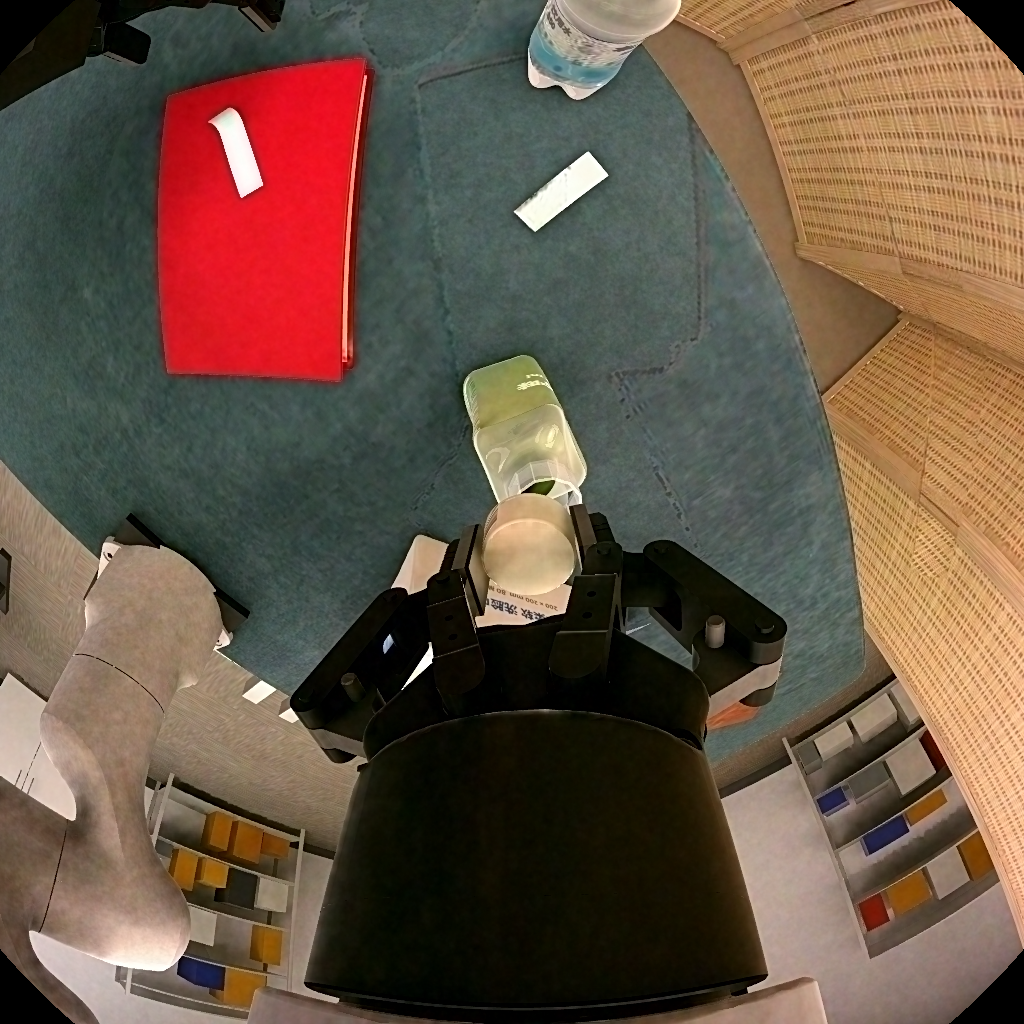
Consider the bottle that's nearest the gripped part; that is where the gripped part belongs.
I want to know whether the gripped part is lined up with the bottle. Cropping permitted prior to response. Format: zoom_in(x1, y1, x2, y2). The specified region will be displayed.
zoom_in(450, 410, 640, 600)
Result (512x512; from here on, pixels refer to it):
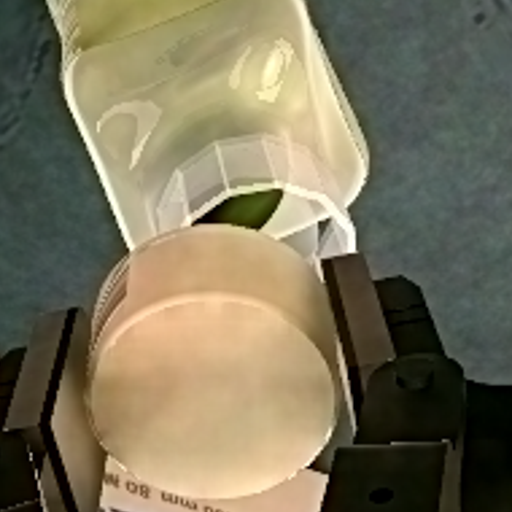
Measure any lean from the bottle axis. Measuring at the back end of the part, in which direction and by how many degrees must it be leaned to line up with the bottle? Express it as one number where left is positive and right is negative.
-6°
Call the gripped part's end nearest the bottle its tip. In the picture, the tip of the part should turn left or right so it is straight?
left
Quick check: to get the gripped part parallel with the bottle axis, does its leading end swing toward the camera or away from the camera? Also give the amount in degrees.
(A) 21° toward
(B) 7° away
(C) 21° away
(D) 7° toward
D
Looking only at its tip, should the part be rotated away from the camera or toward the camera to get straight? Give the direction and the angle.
Toward the camera, 7°
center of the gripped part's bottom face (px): x=213, y=331
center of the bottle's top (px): x=262, y=266
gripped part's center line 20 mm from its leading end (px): x=212, y=405
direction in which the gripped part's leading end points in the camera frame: [0.04, -0.49, 0.87]
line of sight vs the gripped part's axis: 32°
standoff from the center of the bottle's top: 13.6 mm
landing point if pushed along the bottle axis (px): x=204, y=282
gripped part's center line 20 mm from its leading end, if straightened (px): x=229, y=414
